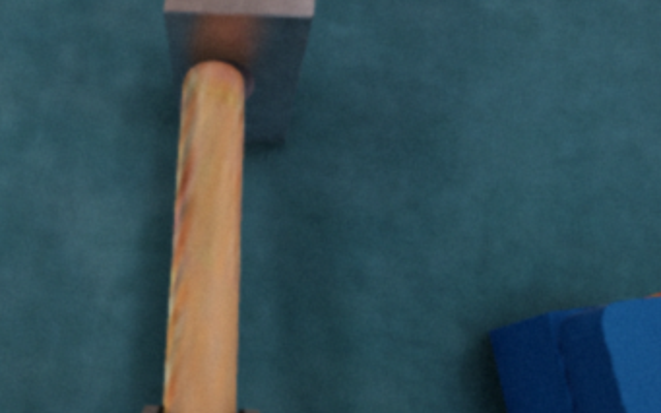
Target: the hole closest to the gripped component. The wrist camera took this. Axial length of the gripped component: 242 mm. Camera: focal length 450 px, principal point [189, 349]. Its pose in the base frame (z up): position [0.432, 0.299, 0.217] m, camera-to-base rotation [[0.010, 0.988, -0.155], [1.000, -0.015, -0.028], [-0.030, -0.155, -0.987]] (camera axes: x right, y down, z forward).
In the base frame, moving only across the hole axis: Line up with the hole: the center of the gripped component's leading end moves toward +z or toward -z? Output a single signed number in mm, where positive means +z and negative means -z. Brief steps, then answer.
Move to the right ≈ 4.0 mm, along [0.12, 0.99, -0.05]
Move further from the camera ≈ 6.6 mm, along [-0.01, -0.05, -1.00]
z: 4.0 × -0.05 + 6.6 × -1.0 = -6.8 mm
Answer: -6.8

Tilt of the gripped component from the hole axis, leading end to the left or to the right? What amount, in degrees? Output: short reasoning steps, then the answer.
Leading end at [213, 84]
50 mm back along its center line: [209, 190]
If it were straight, that would be at [201, 194]
The difference has a component of 7.4 px to the right
At about 2.47 px/mm, that's 7.4 / 2.47 = 3.0 mm
Its back end leans asin(3.0 / 50) = 3° that way, so its leading end points to the left
Answer: 3 degrees left

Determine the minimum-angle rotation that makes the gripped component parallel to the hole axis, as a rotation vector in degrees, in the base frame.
[0, 4, -4]

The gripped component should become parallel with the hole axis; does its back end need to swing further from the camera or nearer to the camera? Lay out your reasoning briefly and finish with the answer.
Leading end at [213, 84]
50 mm back along its center line: [209, 190]
If it were straight, that would be at [201, 194]
The difference has a component of 4.3 px nearer to the camera
At about 1.23 px/mm, that's 4.3 / 1.23 = 3.5 mm
Its back end leans asin(3.5 / 50) = 4° that way, so its leading end points further from the camera
Answer: Further

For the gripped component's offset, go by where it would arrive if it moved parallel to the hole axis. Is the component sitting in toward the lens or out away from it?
in

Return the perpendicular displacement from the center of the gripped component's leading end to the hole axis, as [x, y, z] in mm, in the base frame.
[0.4, 3.6, -6.8]

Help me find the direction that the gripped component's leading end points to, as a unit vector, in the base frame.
[-1.00, 0.05, -0.07]

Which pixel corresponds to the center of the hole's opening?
[222, 84]

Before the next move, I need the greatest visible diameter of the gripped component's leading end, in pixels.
61

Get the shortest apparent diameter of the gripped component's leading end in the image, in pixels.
48

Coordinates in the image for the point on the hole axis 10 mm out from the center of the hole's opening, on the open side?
[220, 104]

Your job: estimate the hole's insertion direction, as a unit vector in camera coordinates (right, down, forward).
[0.11, -0.98, 0.15]

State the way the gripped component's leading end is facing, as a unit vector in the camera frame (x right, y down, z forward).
[0.05, -0.97, 0.22]

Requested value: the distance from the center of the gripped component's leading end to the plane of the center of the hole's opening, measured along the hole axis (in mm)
6.1

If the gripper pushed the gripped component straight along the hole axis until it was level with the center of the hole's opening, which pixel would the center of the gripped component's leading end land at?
[214, 71]

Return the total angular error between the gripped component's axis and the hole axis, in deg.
5

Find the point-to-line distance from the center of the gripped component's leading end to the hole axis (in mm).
7.7
